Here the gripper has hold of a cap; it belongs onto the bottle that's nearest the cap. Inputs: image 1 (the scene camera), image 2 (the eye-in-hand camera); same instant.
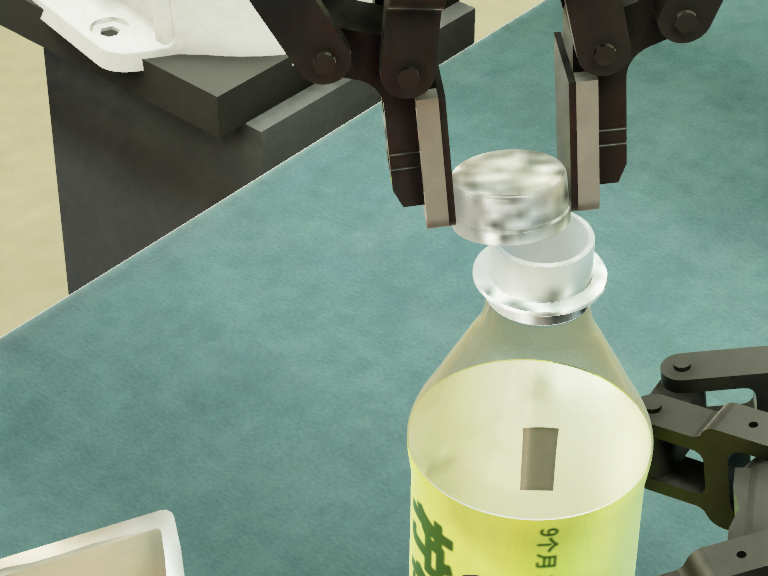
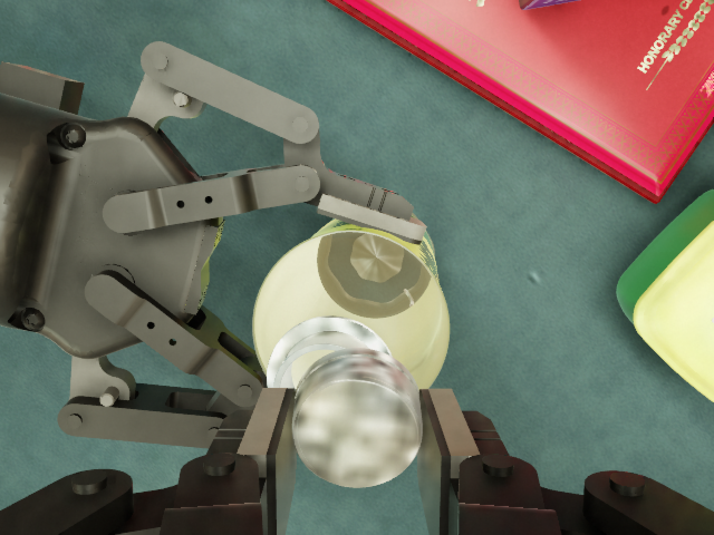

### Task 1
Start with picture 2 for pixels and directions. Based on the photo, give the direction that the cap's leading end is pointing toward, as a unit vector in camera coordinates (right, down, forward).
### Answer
[0.00, -0.34, 0.94]
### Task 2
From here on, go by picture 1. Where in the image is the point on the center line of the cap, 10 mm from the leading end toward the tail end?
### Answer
[508, 181]
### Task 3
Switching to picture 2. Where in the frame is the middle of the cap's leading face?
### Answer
[357, 404]
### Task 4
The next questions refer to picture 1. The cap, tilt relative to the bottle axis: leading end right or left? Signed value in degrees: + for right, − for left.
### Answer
5
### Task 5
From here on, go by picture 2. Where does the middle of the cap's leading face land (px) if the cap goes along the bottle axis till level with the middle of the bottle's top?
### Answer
[358, 396]
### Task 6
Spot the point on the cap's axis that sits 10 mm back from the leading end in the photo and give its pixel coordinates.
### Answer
[357, 428]
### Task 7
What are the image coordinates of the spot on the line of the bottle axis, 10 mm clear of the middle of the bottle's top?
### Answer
[320, 411]
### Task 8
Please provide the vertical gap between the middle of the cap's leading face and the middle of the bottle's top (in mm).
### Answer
4.8 mm
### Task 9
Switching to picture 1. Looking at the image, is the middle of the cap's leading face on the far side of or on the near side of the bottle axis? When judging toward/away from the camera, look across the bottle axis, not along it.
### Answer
Near side
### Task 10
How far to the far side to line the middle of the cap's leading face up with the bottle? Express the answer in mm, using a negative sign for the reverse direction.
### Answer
1.3
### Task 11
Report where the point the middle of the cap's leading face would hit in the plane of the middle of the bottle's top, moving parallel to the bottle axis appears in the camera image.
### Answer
[510, 236]
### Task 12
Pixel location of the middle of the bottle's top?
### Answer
[542, 234]
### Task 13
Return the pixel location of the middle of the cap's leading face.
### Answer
[511, 219]
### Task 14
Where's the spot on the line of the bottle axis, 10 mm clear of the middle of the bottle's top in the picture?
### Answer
[543, 199]
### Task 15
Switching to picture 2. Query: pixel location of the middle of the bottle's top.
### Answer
[325, 395]
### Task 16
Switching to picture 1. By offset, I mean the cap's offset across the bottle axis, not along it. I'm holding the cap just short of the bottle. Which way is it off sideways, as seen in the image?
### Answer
Left.
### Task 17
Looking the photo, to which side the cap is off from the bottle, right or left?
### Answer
Left
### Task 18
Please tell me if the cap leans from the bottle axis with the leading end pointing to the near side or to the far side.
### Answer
Near side
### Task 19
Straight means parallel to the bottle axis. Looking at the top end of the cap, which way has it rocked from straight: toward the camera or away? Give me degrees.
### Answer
Away from the camera, 9°
